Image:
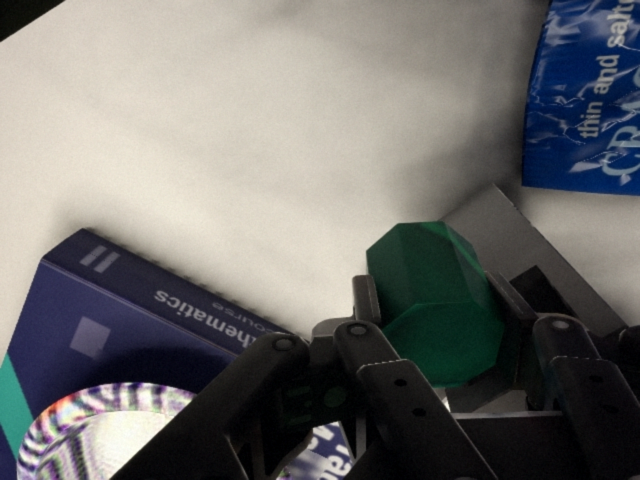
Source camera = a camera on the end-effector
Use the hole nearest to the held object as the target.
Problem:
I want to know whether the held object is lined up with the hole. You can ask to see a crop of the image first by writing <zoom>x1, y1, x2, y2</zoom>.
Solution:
<zoom>310, 150, 640, 480</zoom>
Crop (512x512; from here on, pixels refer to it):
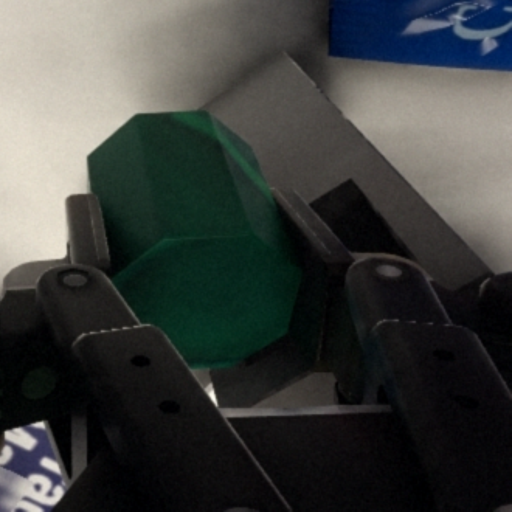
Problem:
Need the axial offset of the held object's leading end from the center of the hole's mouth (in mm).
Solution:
9
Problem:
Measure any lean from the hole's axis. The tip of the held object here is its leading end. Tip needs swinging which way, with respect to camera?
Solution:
Toward the camera.
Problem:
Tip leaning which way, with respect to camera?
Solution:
Away from the camera.
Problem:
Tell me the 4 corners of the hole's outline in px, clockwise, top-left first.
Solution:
[212, 262], [351, 177], [424, 268], [246, 368]
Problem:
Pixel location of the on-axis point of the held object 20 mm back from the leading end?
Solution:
[177, 232]
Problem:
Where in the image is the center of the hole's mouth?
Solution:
[303, 264]
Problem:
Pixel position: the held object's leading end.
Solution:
[239, 277]
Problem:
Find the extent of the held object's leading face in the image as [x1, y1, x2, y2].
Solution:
[190, 194, 300, 372]
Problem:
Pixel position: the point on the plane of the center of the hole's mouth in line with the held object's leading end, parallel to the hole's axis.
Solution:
[262, 306]
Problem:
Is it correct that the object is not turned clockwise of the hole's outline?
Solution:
No
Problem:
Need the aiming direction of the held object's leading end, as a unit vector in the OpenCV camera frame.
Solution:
[0.76, 0.53, 0.38]
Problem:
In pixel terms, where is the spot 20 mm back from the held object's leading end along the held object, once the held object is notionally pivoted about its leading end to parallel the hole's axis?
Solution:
[186, 211]
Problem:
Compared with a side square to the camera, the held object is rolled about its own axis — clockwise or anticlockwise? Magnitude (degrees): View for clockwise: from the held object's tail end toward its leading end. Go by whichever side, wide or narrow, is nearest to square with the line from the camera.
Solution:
27° clockwise
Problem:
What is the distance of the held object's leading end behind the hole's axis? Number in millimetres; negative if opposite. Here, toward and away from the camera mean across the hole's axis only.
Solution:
-4
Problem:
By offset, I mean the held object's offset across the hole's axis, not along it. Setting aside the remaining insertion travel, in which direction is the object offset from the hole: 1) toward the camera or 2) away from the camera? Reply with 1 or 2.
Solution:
1
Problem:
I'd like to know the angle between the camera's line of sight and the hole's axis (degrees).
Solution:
56
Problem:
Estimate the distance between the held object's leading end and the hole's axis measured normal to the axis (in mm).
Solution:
13
